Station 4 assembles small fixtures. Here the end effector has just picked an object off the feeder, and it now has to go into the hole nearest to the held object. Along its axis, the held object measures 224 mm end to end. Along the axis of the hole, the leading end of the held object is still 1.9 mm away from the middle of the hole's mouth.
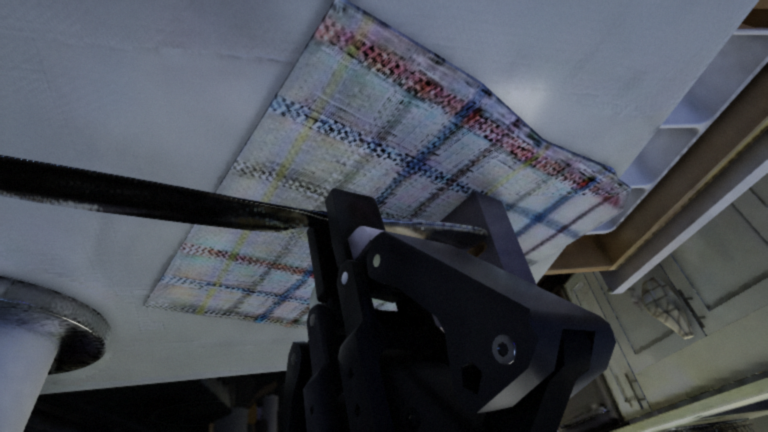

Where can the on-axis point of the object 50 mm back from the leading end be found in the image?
(419, 231)
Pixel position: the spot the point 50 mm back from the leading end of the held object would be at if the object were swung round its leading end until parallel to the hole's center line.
(413, 217)
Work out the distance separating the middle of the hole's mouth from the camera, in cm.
23.4 cm
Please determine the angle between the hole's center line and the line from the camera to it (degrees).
46.0 degrees
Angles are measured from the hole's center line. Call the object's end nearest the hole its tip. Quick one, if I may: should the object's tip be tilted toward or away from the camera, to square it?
Toward
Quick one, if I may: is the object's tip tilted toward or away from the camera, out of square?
Away
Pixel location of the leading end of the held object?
(480, 240)
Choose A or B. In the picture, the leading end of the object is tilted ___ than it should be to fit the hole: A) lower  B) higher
B
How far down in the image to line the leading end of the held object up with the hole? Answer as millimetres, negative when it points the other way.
9.7
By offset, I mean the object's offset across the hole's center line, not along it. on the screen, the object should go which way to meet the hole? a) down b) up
a
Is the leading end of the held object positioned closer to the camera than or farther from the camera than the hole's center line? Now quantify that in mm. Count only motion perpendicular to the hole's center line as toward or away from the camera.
Closer, 5.4 mm
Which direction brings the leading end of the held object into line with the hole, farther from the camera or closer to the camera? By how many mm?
Farther, 5.4 mm
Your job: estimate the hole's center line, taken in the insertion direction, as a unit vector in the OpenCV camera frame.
[0.82, 0.27, 0.50]
